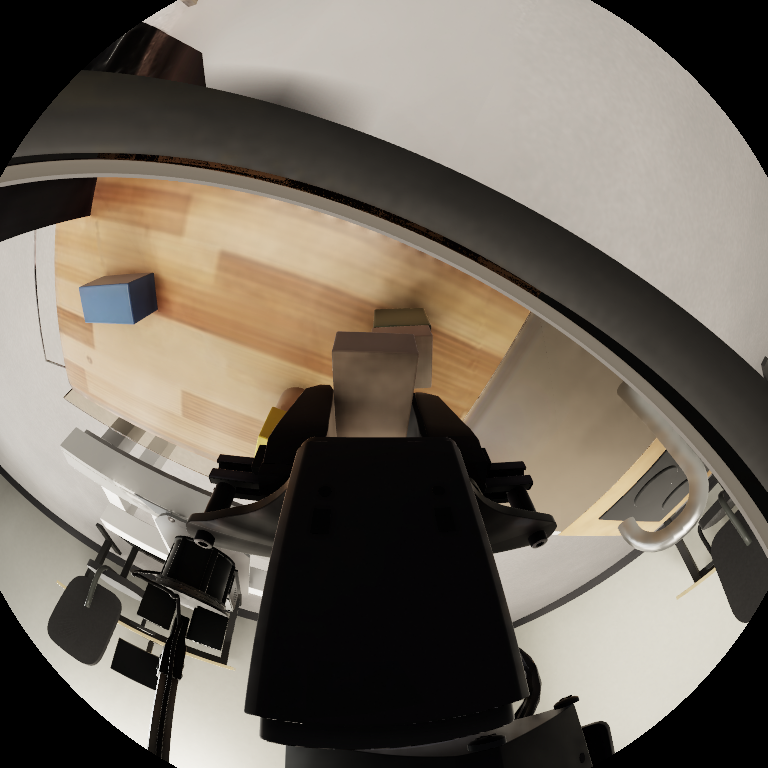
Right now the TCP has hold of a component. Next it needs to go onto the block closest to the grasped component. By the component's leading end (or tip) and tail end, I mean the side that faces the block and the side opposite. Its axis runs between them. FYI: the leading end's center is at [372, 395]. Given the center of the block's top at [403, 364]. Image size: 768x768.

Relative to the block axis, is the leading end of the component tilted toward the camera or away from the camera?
Toward
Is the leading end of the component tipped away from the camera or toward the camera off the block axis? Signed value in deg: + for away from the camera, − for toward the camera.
-5
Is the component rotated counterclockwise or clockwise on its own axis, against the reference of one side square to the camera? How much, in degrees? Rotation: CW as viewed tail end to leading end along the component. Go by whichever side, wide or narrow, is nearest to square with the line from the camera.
Clockwise, 2°
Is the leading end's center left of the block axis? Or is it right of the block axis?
Left
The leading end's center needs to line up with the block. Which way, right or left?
Right
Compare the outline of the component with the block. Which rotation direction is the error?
Clockwise
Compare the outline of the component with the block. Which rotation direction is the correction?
Counterclockwise
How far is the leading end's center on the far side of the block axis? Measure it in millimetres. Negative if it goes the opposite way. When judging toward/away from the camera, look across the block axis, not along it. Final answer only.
0
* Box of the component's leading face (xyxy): [336, 330, 414, 444]
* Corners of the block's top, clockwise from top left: [370, 337], [433, 334], [432, 388], [374, 391]
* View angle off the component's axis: 39°
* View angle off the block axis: 29°
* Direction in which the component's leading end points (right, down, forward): [-0.03, -0.59, 0.80]
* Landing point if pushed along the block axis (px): [373, 366]
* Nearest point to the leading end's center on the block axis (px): [407, 393]
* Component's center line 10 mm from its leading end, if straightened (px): [371, 410]
